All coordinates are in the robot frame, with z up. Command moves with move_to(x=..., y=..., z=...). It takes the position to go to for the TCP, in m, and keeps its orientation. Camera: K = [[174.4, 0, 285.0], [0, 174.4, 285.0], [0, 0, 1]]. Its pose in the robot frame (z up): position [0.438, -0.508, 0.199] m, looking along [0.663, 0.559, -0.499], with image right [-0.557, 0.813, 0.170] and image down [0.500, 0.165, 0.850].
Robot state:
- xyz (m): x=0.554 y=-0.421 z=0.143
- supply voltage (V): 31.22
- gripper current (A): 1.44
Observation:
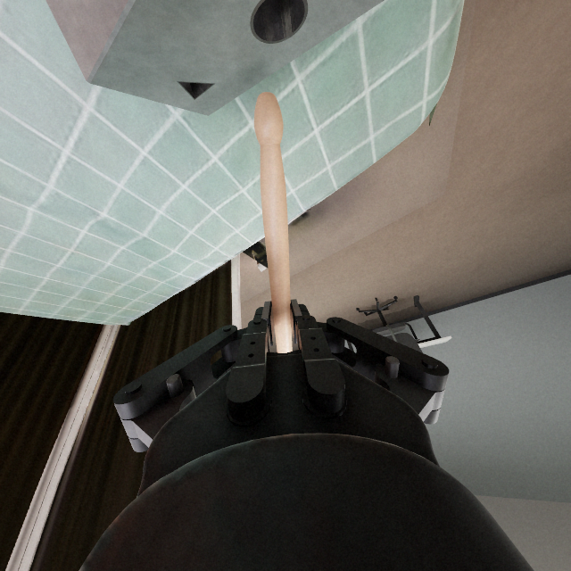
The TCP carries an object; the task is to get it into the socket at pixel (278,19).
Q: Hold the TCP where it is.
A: move_to(x=0.554, y=-0.421, z=0.143)
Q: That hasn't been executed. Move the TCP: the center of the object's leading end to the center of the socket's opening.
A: move_to(x=0.536, y=-0.428, z=0.154)
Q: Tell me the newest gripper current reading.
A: 1.44 A
